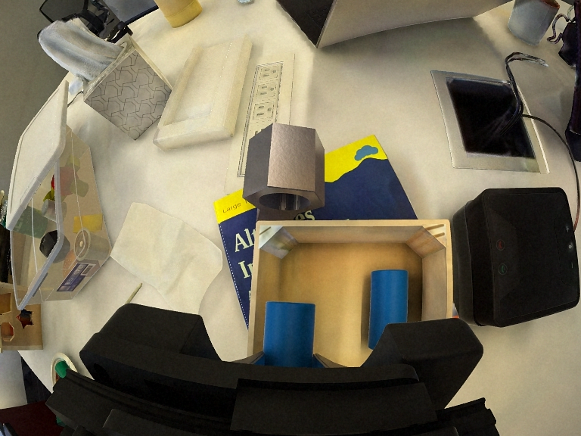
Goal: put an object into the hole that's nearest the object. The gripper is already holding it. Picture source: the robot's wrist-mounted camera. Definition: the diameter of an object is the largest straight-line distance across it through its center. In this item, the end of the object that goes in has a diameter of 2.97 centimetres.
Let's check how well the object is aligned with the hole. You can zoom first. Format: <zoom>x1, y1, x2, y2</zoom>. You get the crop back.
<zoom>120, 146, 410, 436</zoom>
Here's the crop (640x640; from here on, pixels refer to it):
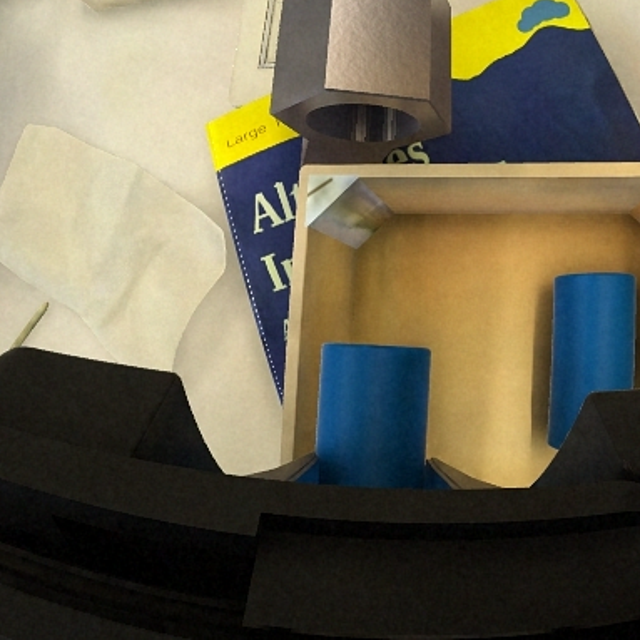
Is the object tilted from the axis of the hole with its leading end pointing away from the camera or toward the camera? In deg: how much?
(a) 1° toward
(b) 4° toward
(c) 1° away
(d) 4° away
d
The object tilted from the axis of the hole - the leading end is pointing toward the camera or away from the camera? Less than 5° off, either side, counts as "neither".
neither
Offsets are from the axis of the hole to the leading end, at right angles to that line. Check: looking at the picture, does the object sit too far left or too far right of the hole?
Too far right
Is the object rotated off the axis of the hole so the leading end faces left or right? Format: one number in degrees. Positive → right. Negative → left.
1
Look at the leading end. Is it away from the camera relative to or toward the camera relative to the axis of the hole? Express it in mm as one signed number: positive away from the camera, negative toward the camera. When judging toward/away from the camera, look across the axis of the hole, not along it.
-0.6
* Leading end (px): [376, 345]
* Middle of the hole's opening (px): [362, 124]
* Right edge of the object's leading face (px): [431, 347]
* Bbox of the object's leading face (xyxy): [322, 342, 431, 347]
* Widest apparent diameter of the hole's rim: 116 px
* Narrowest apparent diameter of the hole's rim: 37 px
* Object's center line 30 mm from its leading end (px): [370, 454]
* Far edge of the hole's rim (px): [362, 141]
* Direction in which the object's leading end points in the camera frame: [0.05, -0.94, 0.33]
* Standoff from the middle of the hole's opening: 62.3 mm
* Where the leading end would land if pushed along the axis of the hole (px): [386, 124]
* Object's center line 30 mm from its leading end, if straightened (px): [371, 452]
